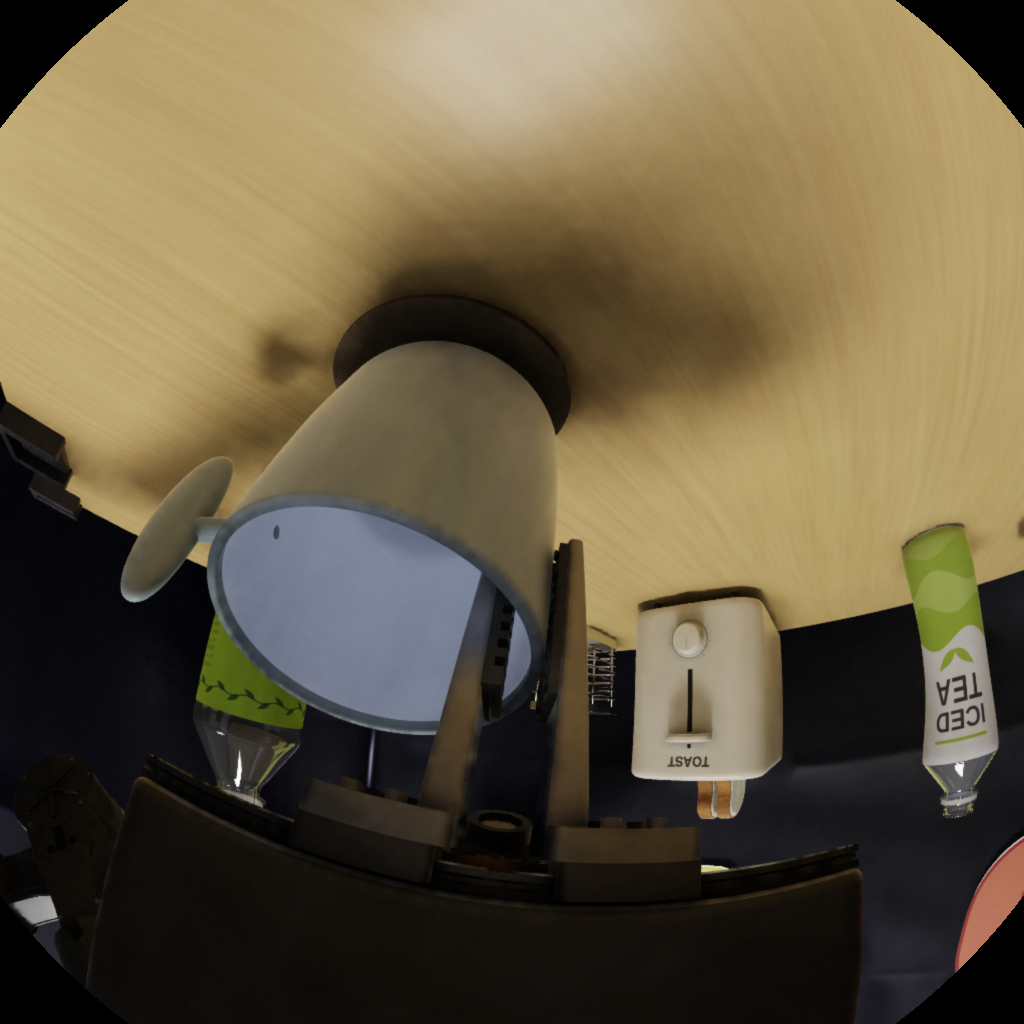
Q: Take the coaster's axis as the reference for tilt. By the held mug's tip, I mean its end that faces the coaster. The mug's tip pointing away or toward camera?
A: away
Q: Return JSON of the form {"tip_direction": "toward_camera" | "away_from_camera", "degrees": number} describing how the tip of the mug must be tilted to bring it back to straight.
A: {"tip_direction": "toward_camera", "degrees": 28}
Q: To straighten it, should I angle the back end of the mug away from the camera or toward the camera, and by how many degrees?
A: Away from the camera, 28 degrees
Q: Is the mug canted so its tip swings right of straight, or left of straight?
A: Right
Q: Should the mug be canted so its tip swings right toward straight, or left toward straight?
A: Left
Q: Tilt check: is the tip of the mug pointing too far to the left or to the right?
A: right
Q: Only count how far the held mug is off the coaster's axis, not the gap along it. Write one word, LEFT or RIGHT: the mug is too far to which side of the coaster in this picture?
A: RIGHT
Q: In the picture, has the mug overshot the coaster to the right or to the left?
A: It has overshot to the right.
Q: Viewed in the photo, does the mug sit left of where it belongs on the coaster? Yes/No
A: No
